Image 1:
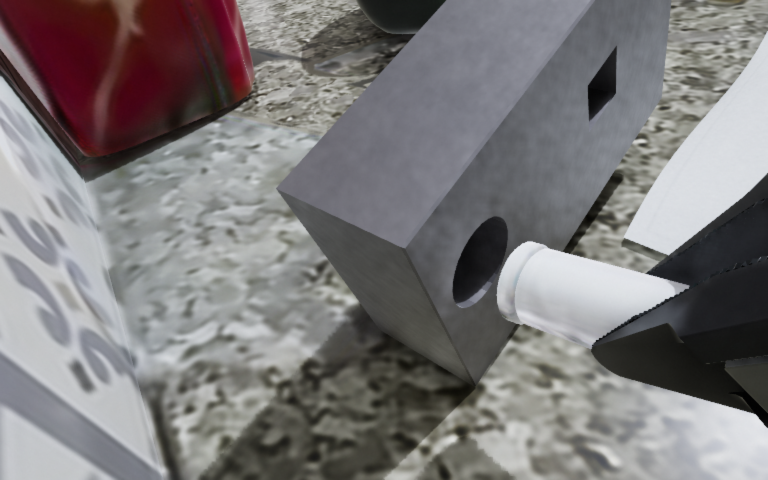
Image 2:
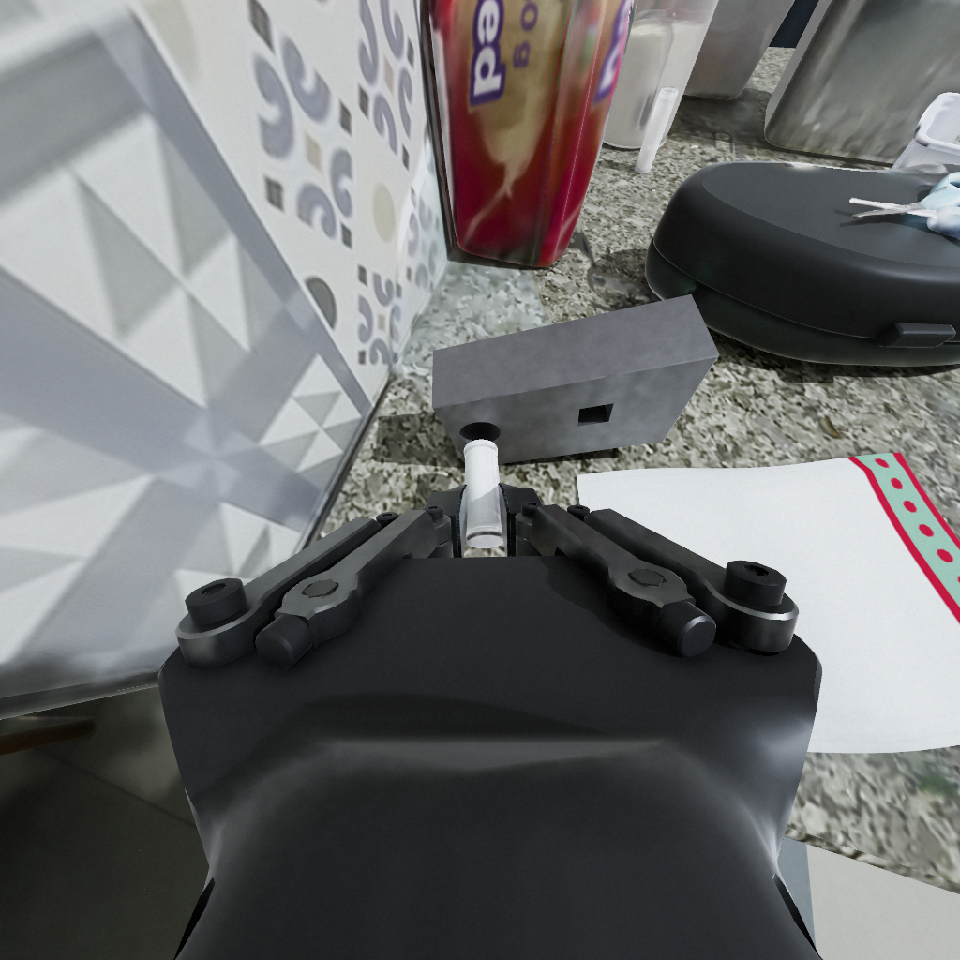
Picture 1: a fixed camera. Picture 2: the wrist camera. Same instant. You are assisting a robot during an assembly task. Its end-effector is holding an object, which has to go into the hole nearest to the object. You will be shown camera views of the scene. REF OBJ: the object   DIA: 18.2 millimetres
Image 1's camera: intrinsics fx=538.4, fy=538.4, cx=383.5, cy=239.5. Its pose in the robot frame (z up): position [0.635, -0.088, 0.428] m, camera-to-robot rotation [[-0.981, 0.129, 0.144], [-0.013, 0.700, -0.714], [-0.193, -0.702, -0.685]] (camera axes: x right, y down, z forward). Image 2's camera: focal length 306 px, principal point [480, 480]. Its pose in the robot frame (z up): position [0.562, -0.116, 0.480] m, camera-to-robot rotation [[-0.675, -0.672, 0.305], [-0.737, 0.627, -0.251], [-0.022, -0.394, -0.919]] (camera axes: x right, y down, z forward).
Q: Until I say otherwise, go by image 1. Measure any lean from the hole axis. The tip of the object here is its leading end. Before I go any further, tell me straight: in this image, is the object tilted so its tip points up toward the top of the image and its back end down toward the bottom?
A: No
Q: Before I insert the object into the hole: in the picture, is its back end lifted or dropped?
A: Lifted
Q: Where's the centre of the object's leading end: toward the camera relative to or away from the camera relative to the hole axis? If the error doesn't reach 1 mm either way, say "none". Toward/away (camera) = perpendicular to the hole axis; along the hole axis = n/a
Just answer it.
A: none
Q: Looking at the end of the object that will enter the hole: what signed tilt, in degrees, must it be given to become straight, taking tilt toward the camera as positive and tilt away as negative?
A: 8°
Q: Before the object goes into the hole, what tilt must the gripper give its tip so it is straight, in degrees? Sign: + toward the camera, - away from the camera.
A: +8°
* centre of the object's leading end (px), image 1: [518, 280]
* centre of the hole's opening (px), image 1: [481, 262]
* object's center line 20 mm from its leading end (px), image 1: [606, 308]
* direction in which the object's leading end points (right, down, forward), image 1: [-0.70, -0.23, 0.67]
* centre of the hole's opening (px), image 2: [479, 433]
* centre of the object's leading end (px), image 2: [480, 449]
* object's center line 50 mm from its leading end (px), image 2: [485, 535]
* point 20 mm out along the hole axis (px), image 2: [481, 466]
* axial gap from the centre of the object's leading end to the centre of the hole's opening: 10 mm
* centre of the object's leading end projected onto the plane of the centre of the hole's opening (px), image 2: [479, 434]
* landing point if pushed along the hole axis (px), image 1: [481, 264]
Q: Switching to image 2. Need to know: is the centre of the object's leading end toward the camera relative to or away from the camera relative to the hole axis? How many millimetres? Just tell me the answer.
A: 0 mm
